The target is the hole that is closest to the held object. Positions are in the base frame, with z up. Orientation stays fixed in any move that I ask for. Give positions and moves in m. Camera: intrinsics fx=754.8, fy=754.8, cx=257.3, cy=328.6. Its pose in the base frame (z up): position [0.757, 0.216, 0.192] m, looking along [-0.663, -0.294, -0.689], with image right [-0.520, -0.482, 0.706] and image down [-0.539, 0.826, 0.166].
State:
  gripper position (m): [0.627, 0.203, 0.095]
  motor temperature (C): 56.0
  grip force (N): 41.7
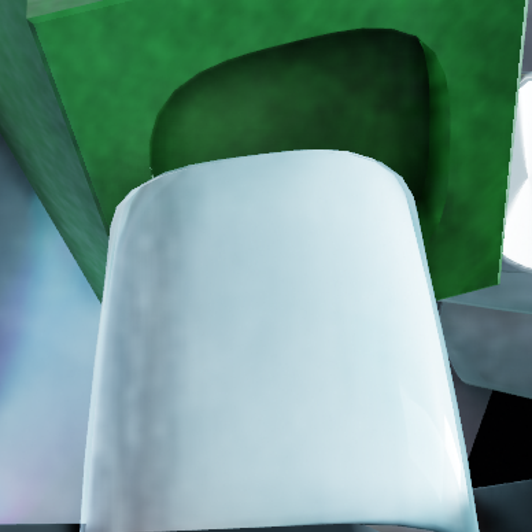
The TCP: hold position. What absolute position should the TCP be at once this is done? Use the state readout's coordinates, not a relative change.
[0.627, 0.203, 0.095]

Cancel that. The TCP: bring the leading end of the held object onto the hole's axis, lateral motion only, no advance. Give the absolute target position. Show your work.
Now at [0.627, 0.203, 0.095]
Move by [0.007, -0.014, 0.013]
x: 0.627 + 0.007 = 0.634
y: 0.203 - 0.014 = 0.189
z: 0.095 + 0.013 = 0.108
Final answer: [0.634, 0.189, 0.108]
